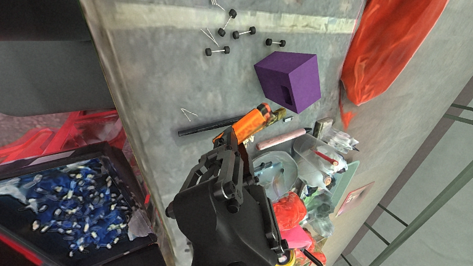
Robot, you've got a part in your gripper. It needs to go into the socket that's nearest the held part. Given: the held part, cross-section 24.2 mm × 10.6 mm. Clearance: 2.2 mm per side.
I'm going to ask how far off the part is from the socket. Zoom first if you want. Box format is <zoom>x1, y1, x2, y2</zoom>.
<zoom>210, 50, 310, 150</zoom>
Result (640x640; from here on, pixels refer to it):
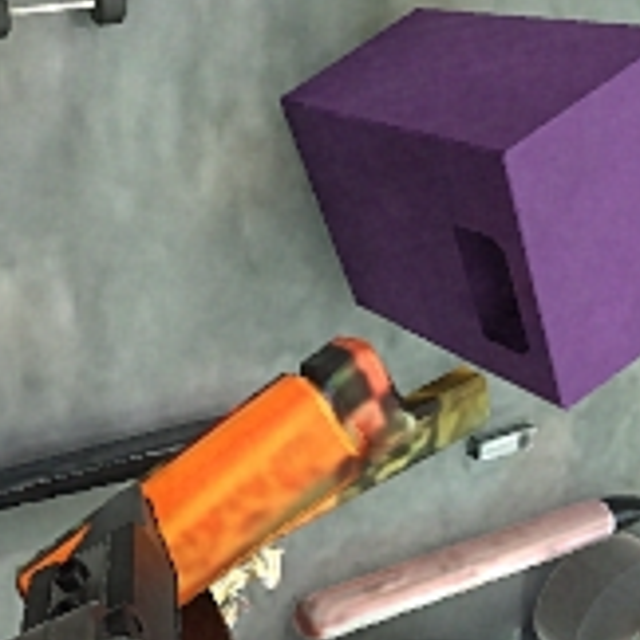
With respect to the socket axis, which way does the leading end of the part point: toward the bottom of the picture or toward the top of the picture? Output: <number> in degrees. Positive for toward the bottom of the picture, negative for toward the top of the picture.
-1
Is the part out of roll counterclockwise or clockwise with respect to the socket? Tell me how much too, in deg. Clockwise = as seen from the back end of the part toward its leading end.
counterclockwise, 18 deg
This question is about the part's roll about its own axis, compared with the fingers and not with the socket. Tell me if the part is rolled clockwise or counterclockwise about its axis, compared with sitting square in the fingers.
counterclockwise
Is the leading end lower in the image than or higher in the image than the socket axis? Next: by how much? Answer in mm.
lower, 2 mm
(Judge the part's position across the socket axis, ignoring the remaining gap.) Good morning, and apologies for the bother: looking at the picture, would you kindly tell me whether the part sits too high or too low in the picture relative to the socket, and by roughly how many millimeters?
Too low, by 2 mm
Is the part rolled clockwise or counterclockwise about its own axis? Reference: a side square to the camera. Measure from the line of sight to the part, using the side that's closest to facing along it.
clockwise
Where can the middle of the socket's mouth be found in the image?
(492, 292)
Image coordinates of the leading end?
(385, 379)
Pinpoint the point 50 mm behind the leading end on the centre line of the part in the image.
(181, 530)
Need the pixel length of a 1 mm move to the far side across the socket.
2.4
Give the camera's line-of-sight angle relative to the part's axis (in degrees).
73 deg
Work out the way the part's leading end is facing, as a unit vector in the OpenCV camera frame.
[0.80, -0.60, 0.04]
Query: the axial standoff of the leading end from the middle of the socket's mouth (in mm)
29 mm
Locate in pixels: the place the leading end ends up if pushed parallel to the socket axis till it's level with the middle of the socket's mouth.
(498, 299)
